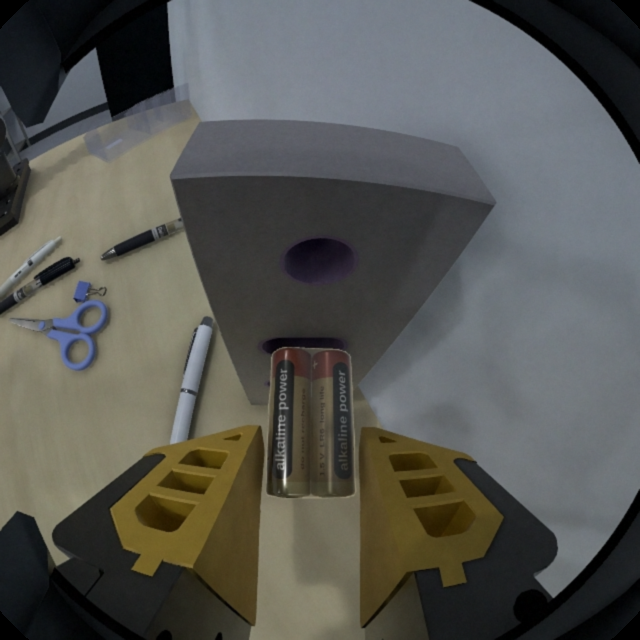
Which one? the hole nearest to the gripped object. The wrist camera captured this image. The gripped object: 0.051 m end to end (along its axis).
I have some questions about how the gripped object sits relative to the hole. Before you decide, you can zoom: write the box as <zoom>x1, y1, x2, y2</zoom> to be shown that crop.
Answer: <zoom>130, 180, 430, 480</zoom>
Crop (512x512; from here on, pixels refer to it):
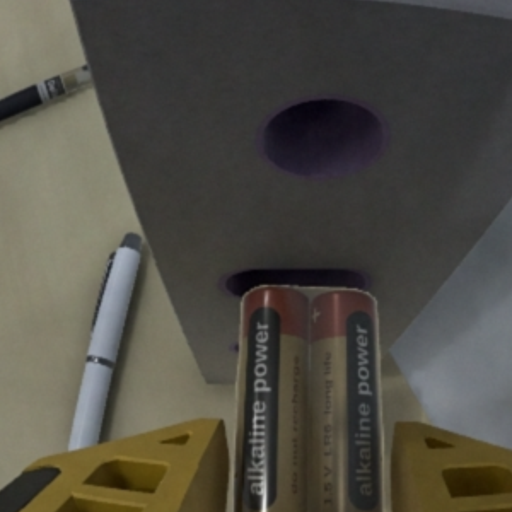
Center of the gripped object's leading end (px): (310, 294)

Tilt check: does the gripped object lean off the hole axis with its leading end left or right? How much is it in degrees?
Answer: Right, 3°

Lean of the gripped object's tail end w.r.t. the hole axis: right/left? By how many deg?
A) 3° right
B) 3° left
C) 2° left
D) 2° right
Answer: B

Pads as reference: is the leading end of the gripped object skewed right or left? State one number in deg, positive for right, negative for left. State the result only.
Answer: -1
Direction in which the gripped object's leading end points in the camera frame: [0.00, -0.87, 0.49]
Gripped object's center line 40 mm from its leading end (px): (309, 488)
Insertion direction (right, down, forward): [-0.06, -0.88, 0.47]
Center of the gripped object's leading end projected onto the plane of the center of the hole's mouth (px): (310, 278)
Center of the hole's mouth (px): (295, 285)

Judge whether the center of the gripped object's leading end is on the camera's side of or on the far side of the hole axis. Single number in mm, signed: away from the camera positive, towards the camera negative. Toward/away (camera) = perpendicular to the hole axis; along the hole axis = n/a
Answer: -4
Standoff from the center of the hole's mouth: 4 mm
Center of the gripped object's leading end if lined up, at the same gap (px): (296, 301)
